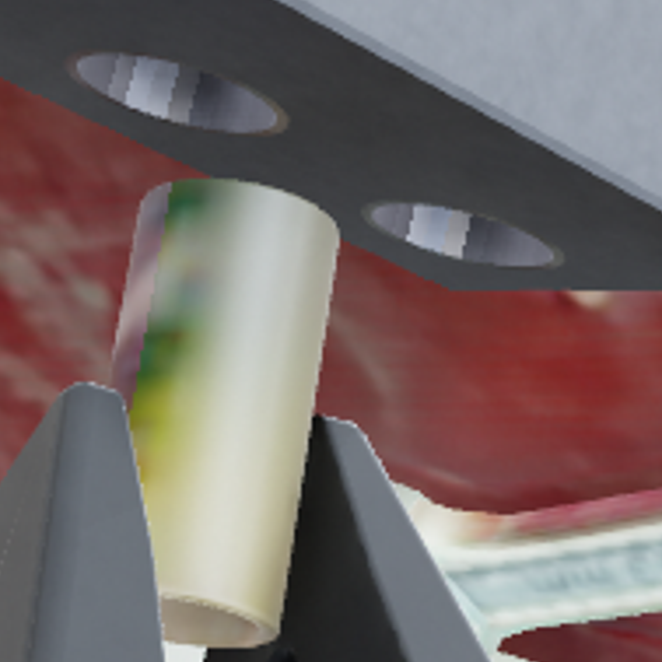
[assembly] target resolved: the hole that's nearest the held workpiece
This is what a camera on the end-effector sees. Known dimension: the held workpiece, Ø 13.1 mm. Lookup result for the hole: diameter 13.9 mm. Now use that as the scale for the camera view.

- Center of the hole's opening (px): (176, 94)
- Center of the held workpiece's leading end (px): (239, 220)
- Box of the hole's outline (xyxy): [76, 53, 276, 132]
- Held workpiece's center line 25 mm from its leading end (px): (178, 588)
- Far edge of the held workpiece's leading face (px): (229, 258)
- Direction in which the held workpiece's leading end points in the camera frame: [0.15, -0.94, 0.29]
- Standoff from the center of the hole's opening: 8.5 mm
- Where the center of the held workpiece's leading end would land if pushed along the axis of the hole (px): (272, 98)
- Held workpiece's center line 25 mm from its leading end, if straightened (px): (141, 591)
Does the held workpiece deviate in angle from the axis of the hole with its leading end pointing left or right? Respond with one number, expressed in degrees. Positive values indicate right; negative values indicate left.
-5
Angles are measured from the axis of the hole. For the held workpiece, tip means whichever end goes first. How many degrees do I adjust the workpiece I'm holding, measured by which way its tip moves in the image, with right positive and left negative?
5°
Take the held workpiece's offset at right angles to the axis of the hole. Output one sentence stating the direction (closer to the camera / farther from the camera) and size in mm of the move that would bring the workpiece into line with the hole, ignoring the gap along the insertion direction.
Move it 5.2 mm farther from the camera.
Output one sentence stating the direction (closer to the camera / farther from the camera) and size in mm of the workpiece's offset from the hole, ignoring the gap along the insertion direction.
The workpiece is 5.2 mm closer to the camera.
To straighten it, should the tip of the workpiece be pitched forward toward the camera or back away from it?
The tip should be pitched forward toward the camera.
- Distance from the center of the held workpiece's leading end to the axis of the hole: 8.1 mm
